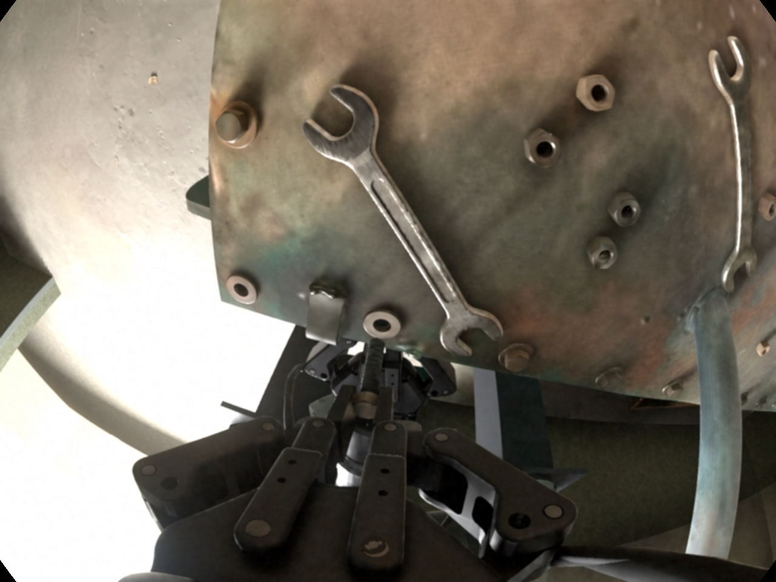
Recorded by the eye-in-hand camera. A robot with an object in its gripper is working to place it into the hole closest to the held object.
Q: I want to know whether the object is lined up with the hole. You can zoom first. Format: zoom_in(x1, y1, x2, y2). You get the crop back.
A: zoom_in(330, 290, 440, 400)
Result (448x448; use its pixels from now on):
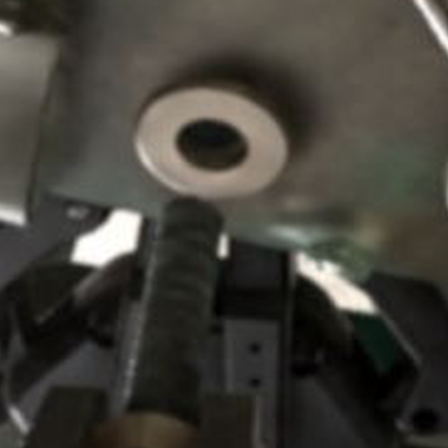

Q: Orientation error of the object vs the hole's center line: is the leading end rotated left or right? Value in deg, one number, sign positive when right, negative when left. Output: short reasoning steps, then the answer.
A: Leading end at (192, 215)
30 mm back along its center line: (164, 383)
If it were straight, that would be at (155, 387)
The difference has a component of 8.1 px right
At about 8.02 px/mm, that's 8.1 / 8.02 = 1.0 mm
Its tail end leans asin(1.0 / 30) = 2° that way, so its leading end points left
Answer: -2

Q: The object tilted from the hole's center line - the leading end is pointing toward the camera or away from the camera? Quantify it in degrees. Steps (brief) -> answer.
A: If it were straight, the object would be seen about 48° from end-on
It's seen about 45° from end-on
Its tail end leans 48 - 45 = 3° toward the camera, so its leading end points away from the camera
Answer: away, 3°

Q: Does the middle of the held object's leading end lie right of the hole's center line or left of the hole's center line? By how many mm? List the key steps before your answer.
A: Leading end at (192, 215), hole at (212, 145)
Gap along the axis ≈ 14.5 mm
Pushed straight in, it lands at (208, 145)
Its miss has a component of 4.1 px left
Scale that way ≈ 6.74 px/mm
Offset = 4.1 / 6.74 = 0.6 mm
Answer: left, 0.6 mm

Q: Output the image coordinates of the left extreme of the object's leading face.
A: (160, 209)

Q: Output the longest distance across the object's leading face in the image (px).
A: 65 px

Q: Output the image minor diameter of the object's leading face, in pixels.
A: 45 px

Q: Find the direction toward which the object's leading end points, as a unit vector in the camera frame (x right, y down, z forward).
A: [0.09, -0.58, 0.81]
